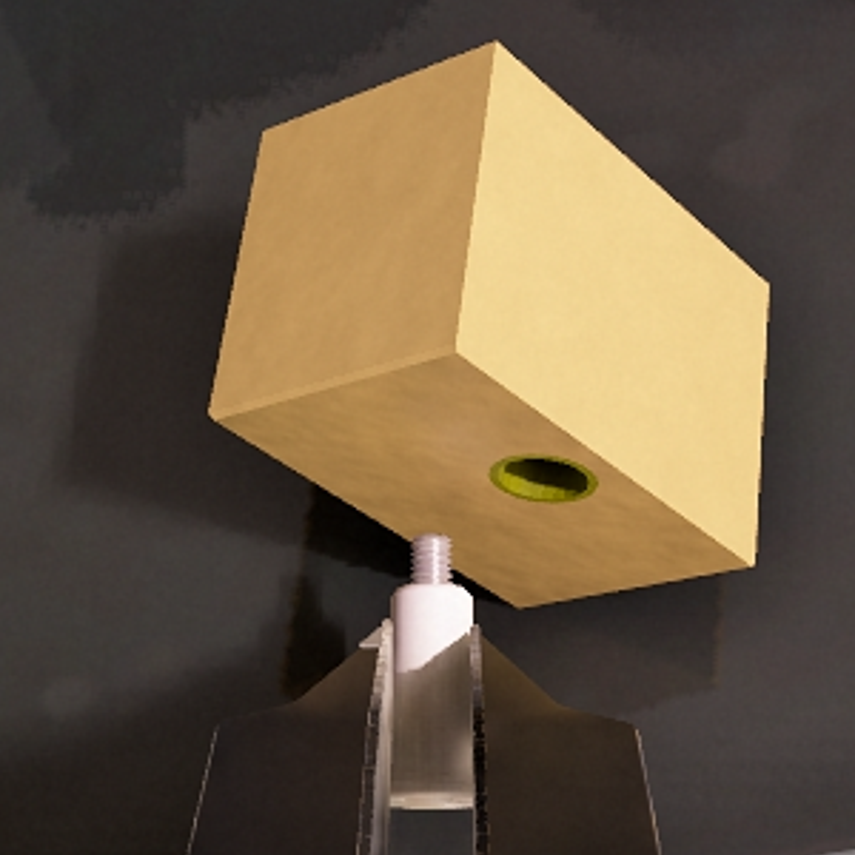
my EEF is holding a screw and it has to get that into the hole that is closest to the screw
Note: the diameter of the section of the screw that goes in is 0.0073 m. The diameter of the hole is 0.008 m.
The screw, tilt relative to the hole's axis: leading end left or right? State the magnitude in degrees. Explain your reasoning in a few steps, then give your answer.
Leading end at (431, 535)
20 mm back along its center line: (431, 761)
If it were straight, that would be at (403, 750)
The difference has a component of 28.4 px right
At about 11.65 px/mm, that's 28.4 / 11.65 = 2.4 mm
Its rear end leans asin(2.4 / 20) = 7° that way, so its leading end points left
Final answer: Left, 7°

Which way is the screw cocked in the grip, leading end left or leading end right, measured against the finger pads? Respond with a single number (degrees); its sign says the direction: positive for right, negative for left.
0

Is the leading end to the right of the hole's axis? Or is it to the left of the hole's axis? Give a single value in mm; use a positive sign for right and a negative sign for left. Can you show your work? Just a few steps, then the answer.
Leading end at (431, 535), hole at (543, 479)
Gap along the axis ≈ 4.0 mm
Pushed straight in, it lands at (436, 495)
Its miss has a component of 104.0 px left
Scale that way ≈ 11.23 px/mm
Offset = 104.0 / 11.23 = 9.3 mm
Final answer: -9.3

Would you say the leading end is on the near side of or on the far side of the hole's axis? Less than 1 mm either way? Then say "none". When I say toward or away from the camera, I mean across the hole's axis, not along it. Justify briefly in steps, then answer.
Leading end at (431, 535), hole at (543, 479)
Gap along the axis ≈ 4.0 mm
Pushed straight in, it lands at (436, 495)
Its miss has a component of 29.4 px to the far side
Scale that way ≈ 4.78 px/mm
Offset = 29.4 / 4.78 = 6.2 mm
Final answer: Far side

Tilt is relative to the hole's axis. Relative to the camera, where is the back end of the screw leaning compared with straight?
Away from the camera

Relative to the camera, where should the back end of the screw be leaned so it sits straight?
Toward the camera

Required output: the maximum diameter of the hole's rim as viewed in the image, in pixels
92 px

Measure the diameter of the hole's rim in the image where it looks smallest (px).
40 px

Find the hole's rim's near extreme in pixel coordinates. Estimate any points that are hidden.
(546, 459)

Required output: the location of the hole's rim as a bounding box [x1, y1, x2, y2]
[497, 458, 589, 499]

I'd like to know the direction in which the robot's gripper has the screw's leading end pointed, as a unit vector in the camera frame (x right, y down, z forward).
[0.01, -0.95, 0.32]

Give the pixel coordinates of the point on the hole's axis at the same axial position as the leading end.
(538, 520)
